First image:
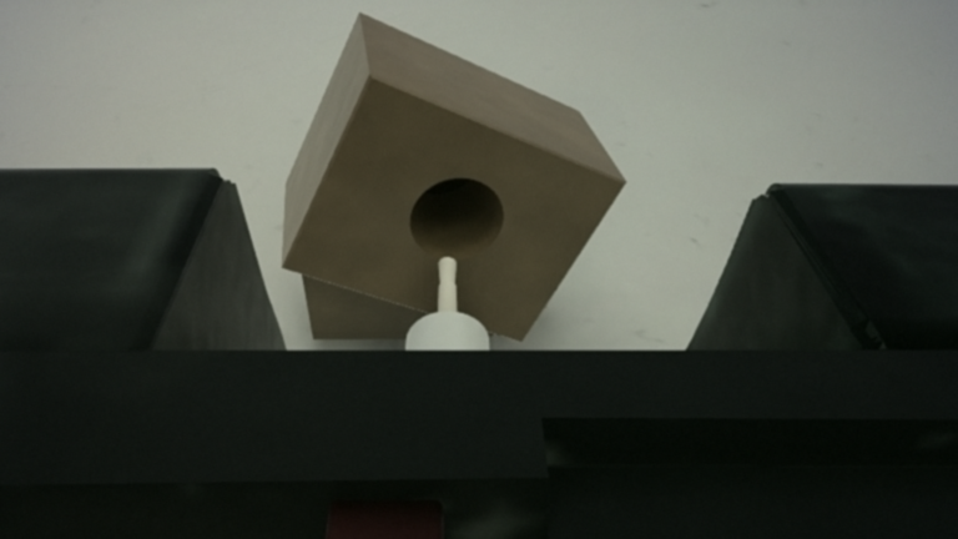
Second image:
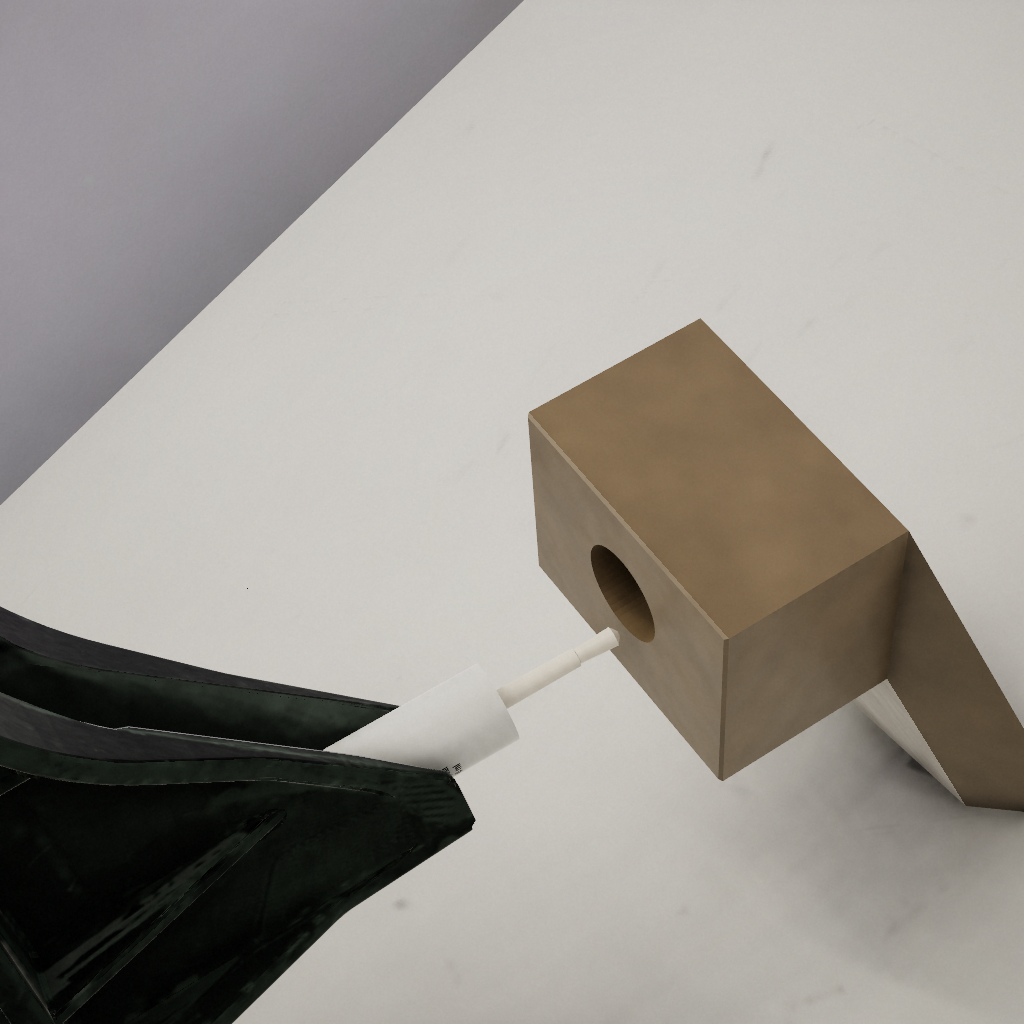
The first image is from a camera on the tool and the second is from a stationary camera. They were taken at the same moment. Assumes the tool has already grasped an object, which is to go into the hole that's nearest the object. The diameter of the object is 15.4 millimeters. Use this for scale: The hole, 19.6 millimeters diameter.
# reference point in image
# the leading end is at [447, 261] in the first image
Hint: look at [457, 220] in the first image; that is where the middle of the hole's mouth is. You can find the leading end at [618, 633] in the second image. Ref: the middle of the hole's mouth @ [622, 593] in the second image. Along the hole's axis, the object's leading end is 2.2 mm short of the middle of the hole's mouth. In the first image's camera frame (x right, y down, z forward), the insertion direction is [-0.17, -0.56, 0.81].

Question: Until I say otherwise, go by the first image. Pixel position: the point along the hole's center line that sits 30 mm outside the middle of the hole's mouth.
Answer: [482, 306]
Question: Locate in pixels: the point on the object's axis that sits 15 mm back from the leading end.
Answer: [447, 308]
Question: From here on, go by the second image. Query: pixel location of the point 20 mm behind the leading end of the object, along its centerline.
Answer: [521, 688]
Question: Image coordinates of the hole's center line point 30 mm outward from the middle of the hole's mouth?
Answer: [479, 677]
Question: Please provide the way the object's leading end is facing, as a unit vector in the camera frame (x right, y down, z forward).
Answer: [0.87, -0.48, 0.15]
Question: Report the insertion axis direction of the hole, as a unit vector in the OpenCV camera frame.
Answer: [0.83, -0.47, 0.29]
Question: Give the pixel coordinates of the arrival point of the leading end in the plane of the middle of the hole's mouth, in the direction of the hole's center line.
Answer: [628, 627]
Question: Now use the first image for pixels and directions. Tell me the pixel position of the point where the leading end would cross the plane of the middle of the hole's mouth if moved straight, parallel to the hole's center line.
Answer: [445, 255]
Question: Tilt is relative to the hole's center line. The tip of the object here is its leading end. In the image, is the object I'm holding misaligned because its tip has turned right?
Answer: Yes
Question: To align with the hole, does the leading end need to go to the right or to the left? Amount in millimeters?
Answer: 4.2 mm right
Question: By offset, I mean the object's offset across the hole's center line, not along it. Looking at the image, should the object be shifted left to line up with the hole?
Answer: No
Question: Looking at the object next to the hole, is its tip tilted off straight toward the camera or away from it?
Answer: Its tip is tilted off toward the camera.
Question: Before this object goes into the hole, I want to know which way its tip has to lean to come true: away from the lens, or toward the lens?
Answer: Away from the lens
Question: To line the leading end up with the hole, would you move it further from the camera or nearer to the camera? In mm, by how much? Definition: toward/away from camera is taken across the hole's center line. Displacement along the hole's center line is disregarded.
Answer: 7.7 mm nearer
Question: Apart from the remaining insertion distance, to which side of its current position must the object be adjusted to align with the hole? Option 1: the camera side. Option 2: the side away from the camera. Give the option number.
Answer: 1
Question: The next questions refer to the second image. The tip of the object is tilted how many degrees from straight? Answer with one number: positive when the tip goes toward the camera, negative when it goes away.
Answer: +8.7°
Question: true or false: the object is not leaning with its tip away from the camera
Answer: true
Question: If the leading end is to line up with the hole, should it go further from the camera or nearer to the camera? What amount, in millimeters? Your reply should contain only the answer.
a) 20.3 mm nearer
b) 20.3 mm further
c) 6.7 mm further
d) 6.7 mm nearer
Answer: d
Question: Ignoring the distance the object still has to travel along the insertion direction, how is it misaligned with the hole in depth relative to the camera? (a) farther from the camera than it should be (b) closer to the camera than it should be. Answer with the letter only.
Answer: a
